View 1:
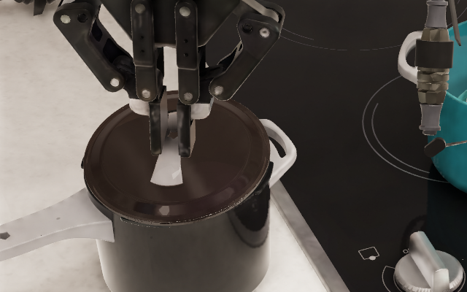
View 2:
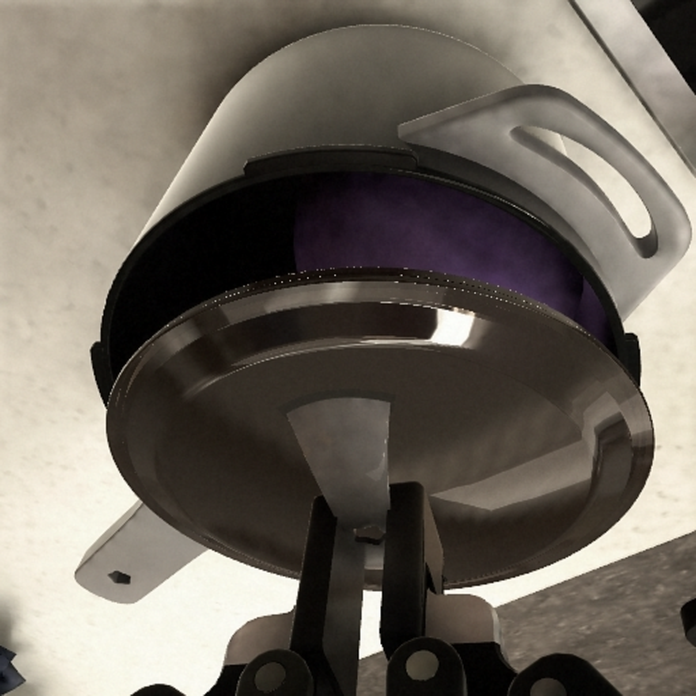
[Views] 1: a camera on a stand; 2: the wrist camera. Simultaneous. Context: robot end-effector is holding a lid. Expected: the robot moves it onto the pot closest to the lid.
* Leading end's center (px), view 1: [177, 160]
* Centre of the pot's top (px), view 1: [176, 163]
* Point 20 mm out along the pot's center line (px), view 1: [174, 137]
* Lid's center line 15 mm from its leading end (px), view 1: [174, 142]
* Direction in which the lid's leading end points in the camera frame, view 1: [0.08, 0.72, 0.69]
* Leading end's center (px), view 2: [375, 451]
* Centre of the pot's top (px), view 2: [358, 397]
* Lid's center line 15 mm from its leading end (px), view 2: [372, 513]
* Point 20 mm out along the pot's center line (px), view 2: [350, 467]
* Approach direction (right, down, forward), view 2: [0.09, -0.65, 0.75]
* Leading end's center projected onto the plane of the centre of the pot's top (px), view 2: [378, 421]
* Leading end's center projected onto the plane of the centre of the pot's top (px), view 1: [178, 172]

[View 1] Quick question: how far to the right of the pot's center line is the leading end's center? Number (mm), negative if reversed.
0.5

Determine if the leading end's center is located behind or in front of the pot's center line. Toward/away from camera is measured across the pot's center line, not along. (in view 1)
In front

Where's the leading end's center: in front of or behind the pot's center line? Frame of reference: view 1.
In front

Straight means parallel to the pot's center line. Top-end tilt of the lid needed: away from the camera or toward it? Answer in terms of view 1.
The top end needs tilting 7° away from the camera.

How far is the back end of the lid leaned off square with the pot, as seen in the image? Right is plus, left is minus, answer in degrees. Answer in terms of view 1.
-2°

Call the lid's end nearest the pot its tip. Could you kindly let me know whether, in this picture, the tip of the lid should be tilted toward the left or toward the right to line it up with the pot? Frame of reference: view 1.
The tip should be tilted toward the left.

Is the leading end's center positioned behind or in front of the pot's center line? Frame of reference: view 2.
Behind

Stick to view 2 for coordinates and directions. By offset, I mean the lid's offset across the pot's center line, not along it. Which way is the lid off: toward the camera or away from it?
Away from the camera, 6.9 mm.
